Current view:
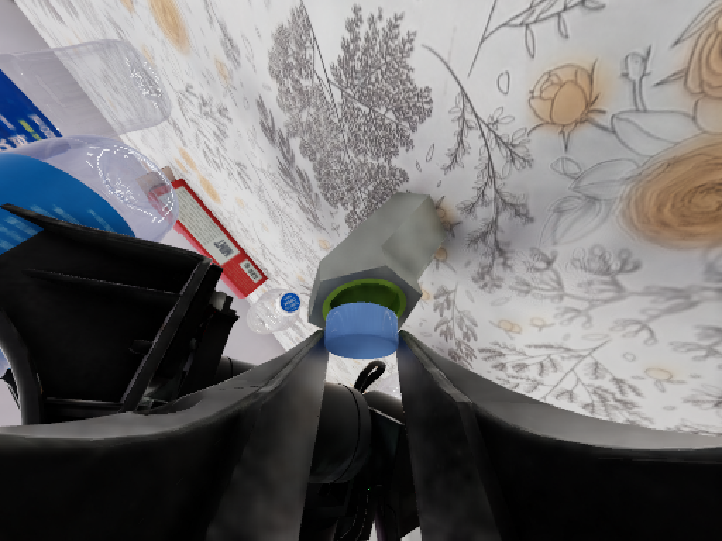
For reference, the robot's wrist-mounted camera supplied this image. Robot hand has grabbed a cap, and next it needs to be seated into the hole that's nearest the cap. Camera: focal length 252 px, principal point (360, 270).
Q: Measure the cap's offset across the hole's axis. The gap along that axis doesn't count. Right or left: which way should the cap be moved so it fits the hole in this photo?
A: right

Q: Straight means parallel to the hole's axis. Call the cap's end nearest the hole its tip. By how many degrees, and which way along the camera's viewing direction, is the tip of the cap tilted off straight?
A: 11° toward the camera

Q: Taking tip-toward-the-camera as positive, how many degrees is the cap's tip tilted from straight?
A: 11 degrees

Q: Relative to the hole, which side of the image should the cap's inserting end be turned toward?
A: Left

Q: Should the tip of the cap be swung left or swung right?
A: It should be swung left.
